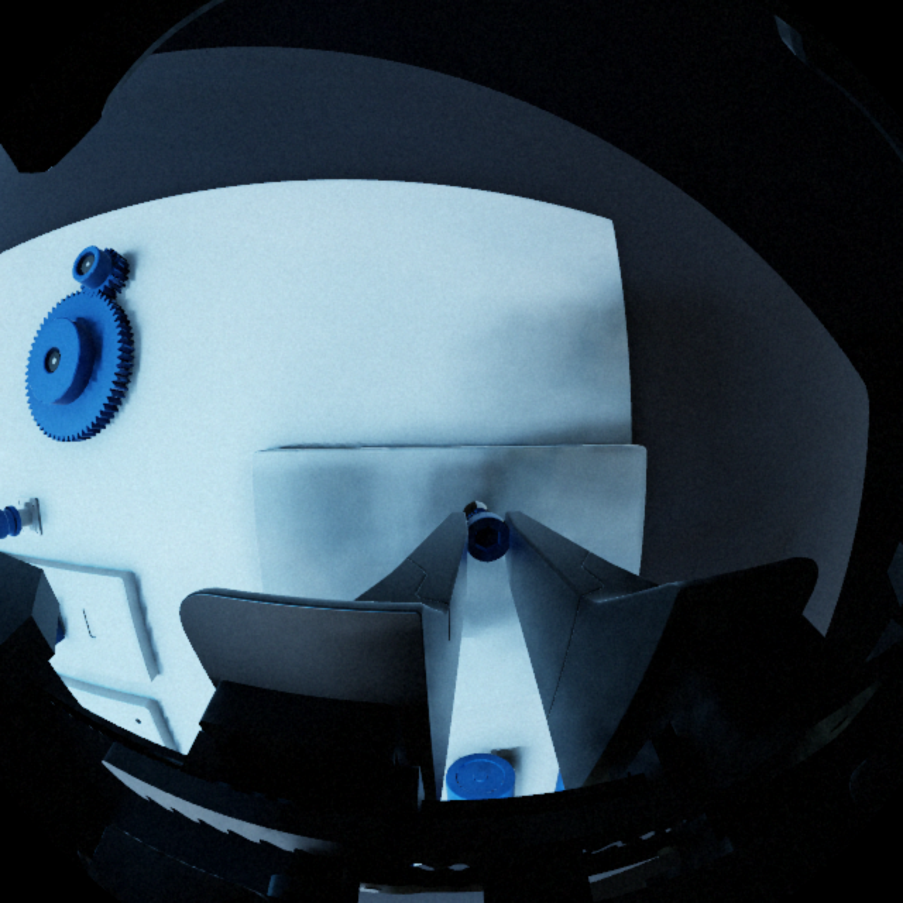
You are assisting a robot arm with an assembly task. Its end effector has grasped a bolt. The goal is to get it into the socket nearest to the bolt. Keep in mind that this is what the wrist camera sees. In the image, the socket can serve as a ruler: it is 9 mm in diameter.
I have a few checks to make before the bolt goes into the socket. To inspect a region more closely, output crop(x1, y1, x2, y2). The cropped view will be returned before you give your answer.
crop(430, 450, 580, 600)
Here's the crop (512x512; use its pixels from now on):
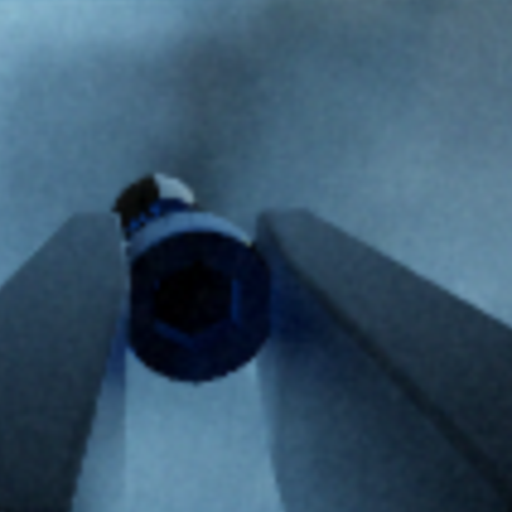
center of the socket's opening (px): [155, 220]
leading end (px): [168, 236]
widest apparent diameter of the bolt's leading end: 82 px
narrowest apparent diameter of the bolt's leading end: 79 px
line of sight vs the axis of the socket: 20°
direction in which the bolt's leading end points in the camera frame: [-0.01, -0.02, 1.00]
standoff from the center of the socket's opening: 4.1 mm
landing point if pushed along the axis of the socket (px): [156, 228]
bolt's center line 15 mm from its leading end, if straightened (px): [218, 271]
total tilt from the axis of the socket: 12°
